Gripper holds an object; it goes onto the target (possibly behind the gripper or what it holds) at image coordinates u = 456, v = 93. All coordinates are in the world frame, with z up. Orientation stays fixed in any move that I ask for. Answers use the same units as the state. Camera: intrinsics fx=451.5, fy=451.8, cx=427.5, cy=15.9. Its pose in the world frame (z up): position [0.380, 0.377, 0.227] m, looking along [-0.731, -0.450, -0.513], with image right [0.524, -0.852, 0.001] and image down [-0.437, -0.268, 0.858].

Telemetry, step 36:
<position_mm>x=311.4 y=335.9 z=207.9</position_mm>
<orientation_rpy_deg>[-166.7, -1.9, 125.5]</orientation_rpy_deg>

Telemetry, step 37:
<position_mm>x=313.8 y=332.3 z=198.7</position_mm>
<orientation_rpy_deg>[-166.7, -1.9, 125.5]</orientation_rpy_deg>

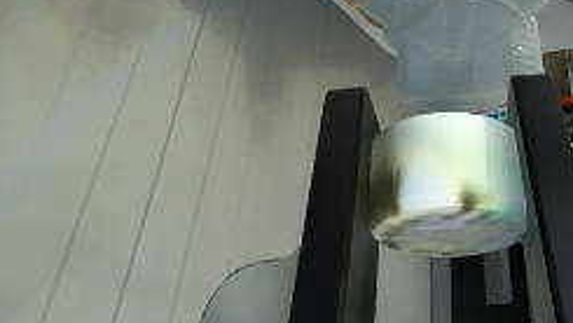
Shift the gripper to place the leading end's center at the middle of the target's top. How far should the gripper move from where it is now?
x=-0.1 y=-2.7 z=-11.7
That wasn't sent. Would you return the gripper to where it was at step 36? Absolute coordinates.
x=311.4 y=335.9 z=207.9
